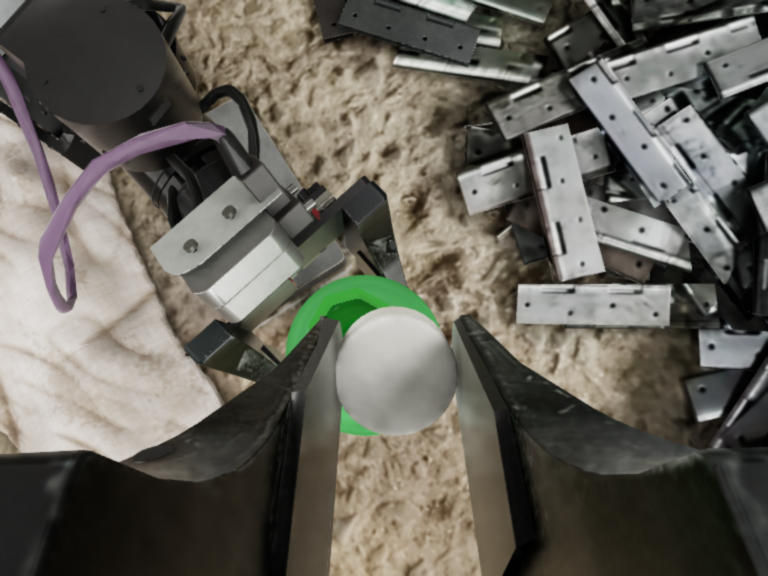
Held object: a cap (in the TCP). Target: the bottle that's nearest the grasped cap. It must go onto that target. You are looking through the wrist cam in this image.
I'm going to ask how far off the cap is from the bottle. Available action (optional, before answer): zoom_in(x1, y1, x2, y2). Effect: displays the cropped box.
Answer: zoom_in(260, 250, 570, 560)
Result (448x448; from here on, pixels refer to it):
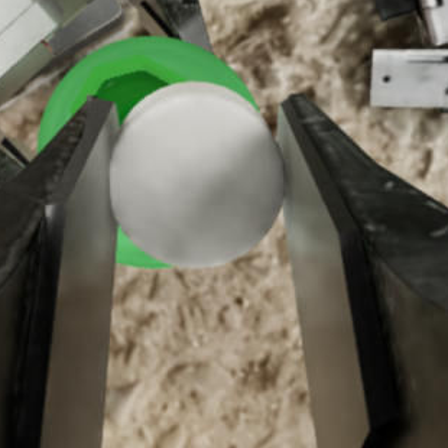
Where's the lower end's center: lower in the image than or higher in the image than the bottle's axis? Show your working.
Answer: Lower end at (193,161), bottle at (133,116)
Gap along the axis ≈ 5.9 mm
Pushed straight on, it lands at (193,163)
Its miss has a component of 46.6 px toward the bottom of the picture
Scale that way ≈ 5.23 px/mm
Offset = 46.6 / 5.23 = 8.9 mm
Answer: Lower
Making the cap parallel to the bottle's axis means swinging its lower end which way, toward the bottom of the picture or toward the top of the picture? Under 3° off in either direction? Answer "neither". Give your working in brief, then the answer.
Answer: Lower end at (193,161)
10 mm back along its center line: (195,175)
If it were straight, that would be at (194,158)
The difference has a component of 16.2 px toward the bottom of the picture
At about 5.88 px/mm, that's 16.2 / 5.88 = 2.8 mm
Its tail end leans asin(2.8 / 10) = 16° that way, so its lower end points toward the top of the picture
Answer: Down
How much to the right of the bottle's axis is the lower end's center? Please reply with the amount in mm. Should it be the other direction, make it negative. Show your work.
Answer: Lower end at (193,161), bottle at (133,116)
Gap along the axis ≈ 5.9 mm
Pushed straight on, it lands at (193,163)
Its miss has a component of 60.6 px to the right
Scale that way ≈ 5.22 px/mm
Offset = 60.6 / 5.22 = 11.6 mm
Answer: 11.6
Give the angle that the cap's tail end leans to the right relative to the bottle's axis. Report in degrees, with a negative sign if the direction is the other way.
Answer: 1
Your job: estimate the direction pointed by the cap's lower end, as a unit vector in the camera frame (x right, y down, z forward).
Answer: [-0.01, -0.10, 0.99]
